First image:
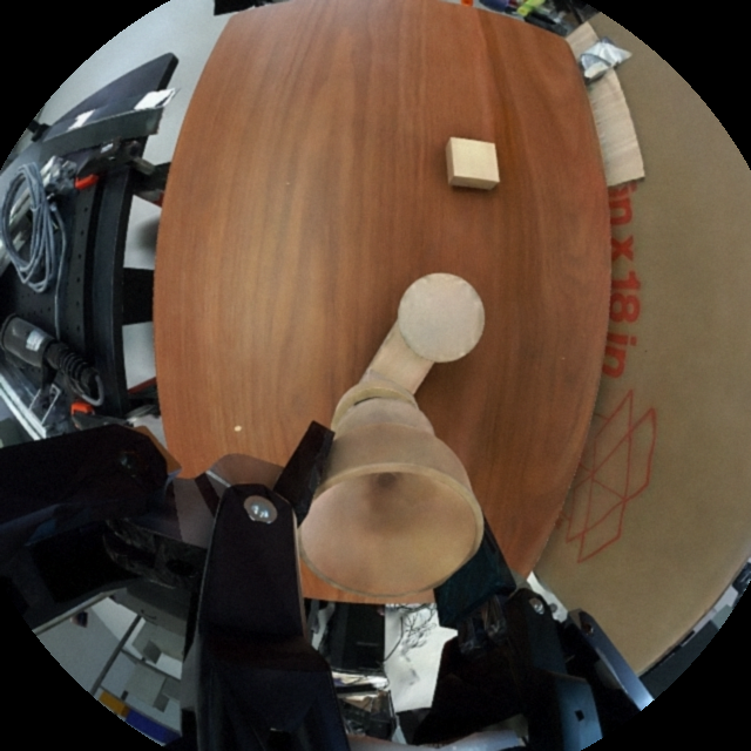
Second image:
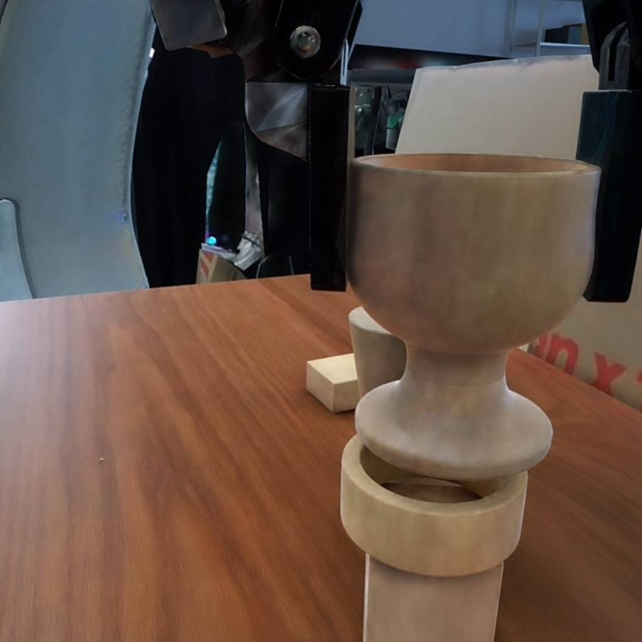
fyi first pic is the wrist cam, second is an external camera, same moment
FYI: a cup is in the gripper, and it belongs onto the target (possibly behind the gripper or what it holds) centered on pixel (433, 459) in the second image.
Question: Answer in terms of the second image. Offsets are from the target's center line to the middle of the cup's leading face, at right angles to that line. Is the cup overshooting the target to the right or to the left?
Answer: right
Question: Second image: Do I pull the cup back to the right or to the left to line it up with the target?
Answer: left
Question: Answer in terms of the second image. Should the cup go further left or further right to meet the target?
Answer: left
